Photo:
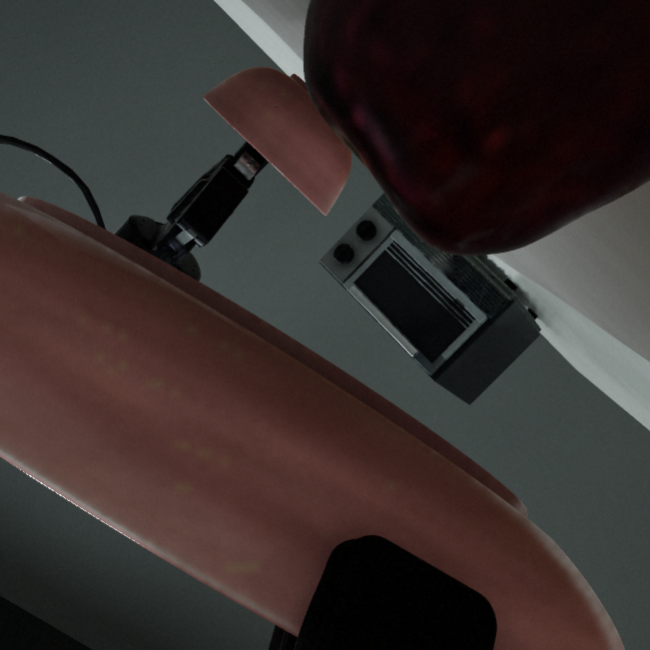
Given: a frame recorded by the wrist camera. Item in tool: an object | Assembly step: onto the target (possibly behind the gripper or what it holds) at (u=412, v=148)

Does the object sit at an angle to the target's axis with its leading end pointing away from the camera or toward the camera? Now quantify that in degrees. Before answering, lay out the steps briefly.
If it were straight, the object would be seen about 100° from end-on
It's seen about 85° from end-on
Its back end leans 100 - 85 = 15° toward the camera, so its leading end points away from the camera
Answer: 15° away

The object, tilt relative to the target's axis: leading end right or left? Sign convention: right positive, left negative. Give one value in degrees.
-11

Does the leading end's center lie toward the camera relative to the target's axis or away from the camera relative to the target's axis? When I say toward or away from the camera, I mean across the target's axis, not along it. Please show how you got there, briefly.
Leading end at [277, 364], target at [412, 148]
Gap along the axis ≈ 50.8 mm
Pushed straight on, it lands at [443, 191]
Its miss has a component of 8.6 px away from the camera
Scale that way ≈ 0.46 px/mm
Offset = 8.6 / 0.46 = 18.7 mm
Answer: Away

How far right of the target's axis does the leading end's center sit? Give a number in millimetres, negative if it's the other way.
10.3

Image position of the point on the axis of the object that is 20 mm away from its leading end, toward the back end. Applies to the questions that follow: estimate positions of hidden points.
[227, 444]

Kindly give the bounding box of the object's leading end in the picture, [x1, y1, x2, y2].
[20, 193, 530, 514]

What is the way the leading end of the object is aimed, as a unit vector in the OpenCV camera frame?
[0.52, -0.84, 0.12]

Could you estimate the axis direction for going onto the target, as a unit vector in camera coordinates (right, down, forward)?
[0.69, -0.71, -0.11]

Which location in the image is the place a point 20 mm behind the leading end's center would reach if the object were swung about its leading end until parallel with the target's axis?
[214, 430]
